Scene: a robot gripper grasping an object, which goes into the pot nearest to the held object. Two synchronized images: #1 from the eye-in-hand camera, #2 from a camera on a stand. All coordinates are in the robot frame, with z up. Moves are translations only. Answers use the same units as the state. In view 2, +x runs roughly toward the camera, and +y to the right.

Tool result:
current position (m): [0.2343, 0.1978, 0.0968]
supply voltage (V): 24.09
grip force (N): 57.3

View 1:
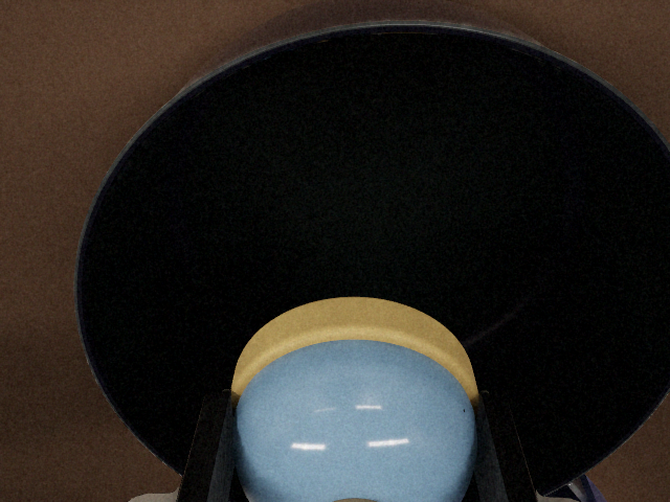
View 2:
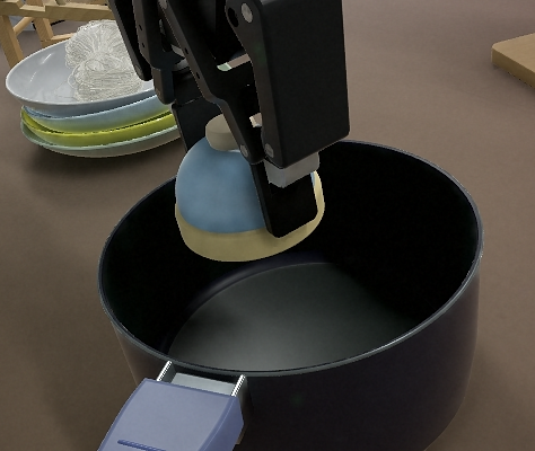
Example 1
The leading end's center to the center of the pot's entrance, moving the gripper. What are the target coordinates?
[0.2382, 0.2102, 0.0885]
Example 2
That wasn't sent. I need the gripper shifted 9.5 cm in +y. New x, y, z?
[0.2343, 0.2928, 0.0968]
